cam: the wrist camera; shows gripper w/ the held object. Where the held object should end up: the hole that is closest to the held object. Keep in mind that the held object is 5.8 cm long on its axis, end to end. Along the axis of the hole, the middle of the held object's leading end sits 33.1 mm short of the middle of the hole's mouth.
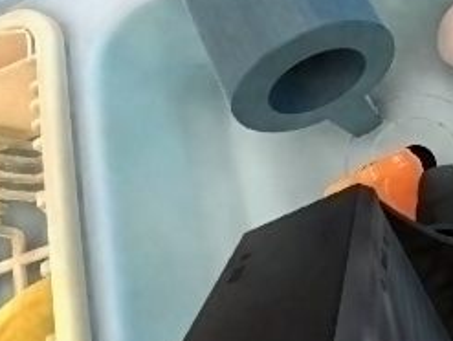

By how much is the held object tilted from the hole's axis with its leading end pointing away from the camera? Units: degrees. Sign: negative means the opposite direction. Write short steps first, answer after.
If it were straight, the held object would be seen about 71° from end-on
It's seen about 87° from end-on
Its rear end leans 87 - 71 = 16° away from the camera, so its leading end points toward the camera
Answer: -16
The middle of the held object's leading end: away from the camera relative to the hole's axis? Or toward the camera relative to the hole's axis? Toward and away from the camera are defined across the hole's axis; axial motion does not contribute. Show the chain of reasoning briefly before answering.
Leading end at (364, 167), hole at (318, 83)
Gap along the axis ≈ 33.1 mm
Pushed straight in, it lands at (321, 84)
Its miss has a component of 3.0 px away from the camera
Scale that way ≈ 1.47 px/mm
Offset = 3.0 / 1.47 = 2.0 mm
Answer: away
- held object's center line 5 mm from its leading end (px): (372, 181)
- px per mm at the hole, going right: 3.0
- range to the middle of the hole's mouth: 17.7 cm
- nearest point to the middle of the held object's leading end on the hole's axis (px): (362, 166)
